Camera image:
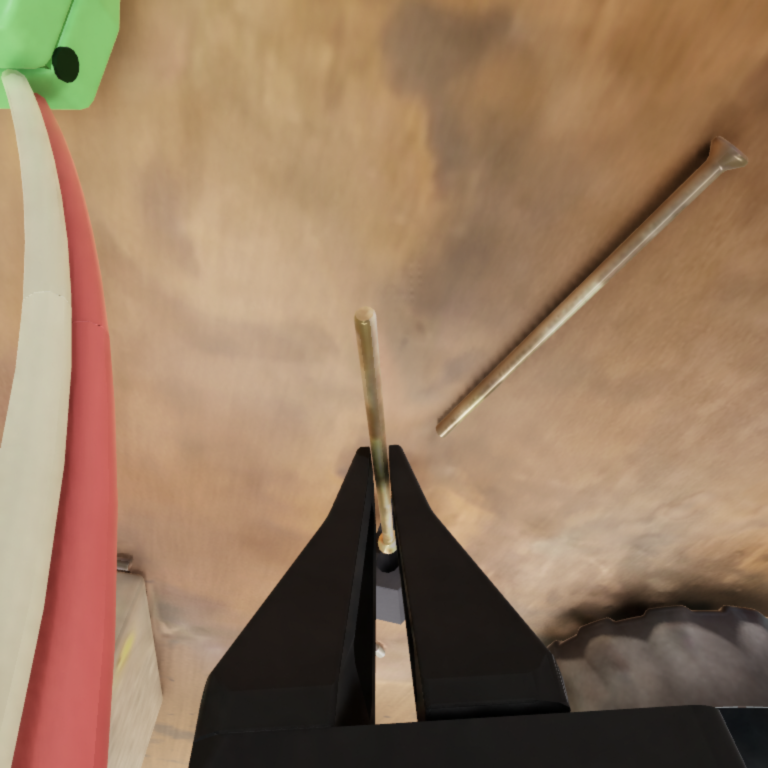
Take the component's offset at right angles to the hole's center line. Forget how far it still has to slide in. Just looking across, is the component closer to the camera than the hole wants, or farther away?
farther away

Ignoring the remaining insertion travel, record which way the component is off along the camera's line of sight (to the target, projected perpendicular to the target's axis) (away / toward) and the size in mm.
Away, 3.5 mm

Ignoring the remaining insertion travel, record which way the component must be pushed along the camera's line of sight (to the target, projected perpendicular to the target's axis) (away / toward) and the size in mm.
Toward, 3.5 mm

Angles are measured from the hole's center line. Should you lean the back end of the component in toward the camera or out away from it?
away

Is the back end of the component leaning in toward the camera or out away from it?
toward

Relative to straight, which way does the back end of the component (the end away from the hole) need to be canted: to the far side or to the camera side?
Far side

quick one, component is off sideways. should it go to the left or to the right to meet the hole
to the left

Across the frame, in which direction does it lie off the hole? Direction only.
right

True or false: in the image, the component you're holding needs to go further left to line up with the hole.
True
